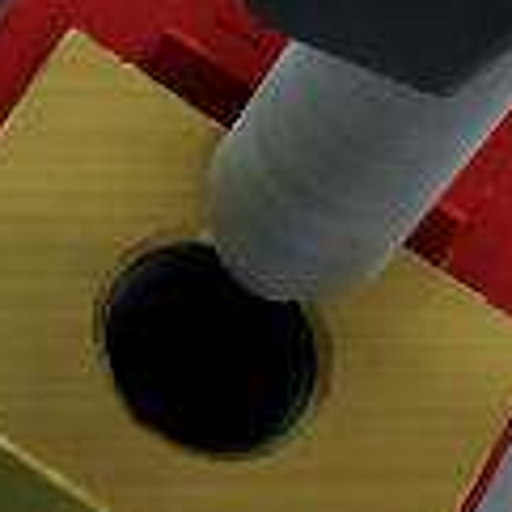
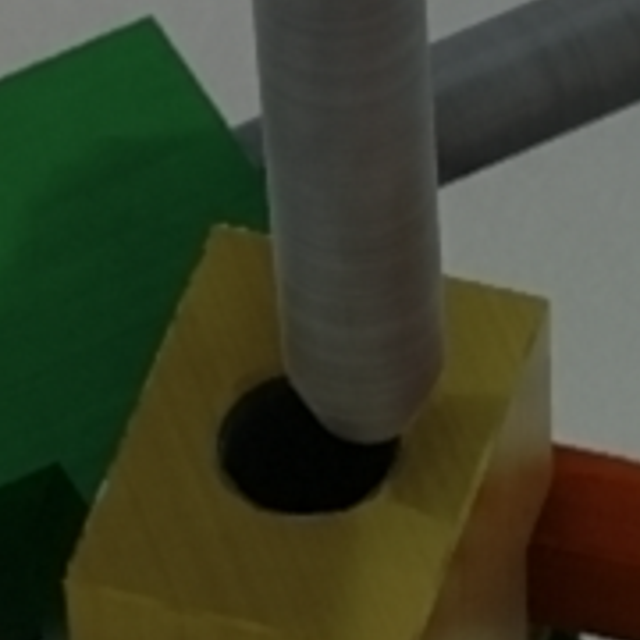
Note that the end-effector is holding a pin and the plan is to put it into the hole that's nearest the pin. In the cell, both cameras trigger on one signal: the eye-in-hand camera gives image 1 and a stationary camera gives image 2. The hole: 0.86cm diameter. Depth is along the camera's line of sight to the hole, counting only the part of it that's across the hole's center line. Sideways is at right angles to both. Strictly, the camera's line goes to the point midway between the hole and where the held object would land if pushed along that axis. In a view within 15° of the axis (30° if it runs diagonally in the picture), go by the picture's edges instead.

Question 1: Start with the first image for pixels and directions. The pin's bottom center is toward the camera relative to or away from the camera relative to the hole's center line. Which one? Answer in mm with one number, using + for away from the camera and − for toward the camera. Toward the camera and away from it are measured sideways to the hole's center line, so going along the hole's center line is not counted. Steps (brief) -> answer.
The first image: bottom at (274,243), hole at (212,343)
The second image: bottom at (369,404), hole at (307,438)
Let g be the gap along the axis, d the offset away from the first image's camera, and s the offset to the right in the first image
s ≈ -0.4 mm
In the first image it looks 4.7 mm out along the axis: 0.51 g + 0.86 d = 4.7
In the second image it looks 1.5 mm out along the axis: 0.61 g - 0.33 d - 0.72 s = 1.5
Solving: g = 3.7 mm, d = 3.2 mm
Answer: 3.2
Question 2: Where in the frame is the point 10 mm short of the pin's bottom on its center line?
(352,137)
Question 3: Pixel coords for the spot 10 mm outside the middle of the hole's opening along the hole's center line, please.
(291,237)
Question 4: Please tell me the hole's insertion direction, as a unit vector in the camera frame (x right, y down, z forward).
[-0.28, 0.55, 0.78]
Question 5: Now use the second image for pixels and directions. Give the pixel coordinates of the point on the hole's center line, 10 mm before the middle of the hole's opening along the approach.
(302,312)
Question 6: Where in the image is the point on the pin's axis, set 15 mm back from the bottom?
(354,207)
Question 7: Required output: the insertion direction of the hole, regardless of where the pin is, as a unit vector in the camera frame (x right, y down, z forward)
[0.04, 0.55, 0.83]
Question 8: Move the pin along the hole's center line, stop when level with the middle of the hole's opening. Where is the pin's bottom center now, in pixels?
(370,450)
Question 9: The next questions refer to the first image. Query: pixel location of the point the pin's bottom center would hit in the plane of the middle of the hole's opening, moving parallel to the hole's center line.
(245,282)
